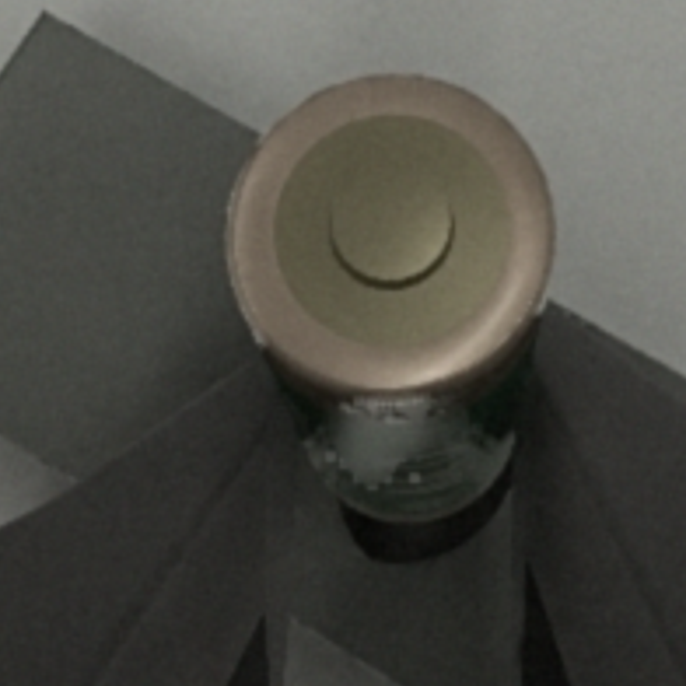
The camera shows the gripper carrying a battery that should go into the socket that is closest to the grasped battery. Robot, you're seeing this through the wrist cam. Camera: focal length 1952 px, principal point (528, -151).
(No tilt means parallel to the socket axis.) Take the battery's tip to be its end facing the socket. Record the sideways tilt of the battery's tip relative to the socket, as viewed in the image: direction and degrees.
Left, 4°

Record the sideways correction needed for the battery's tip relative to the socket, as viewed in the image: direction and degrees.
Right, 4°

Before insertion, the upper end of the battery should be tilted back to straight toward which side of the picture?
Left

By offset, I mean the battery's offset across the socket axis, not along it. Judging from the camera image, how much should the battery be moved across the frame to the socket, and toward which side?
2 mm toward the left

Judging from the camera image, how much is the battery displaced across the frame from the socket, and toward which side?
2 mm toward the right

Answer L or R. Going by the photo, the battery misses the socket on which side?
R

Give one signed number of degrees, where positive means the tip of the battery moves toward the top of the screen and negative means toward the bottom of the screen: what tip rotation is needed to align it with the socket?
2

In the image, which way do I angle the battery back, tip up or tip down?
Tip up

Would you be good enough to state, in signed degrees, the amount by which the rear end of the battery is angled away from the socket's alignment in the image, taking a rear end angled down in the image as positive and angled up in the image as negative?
-2°
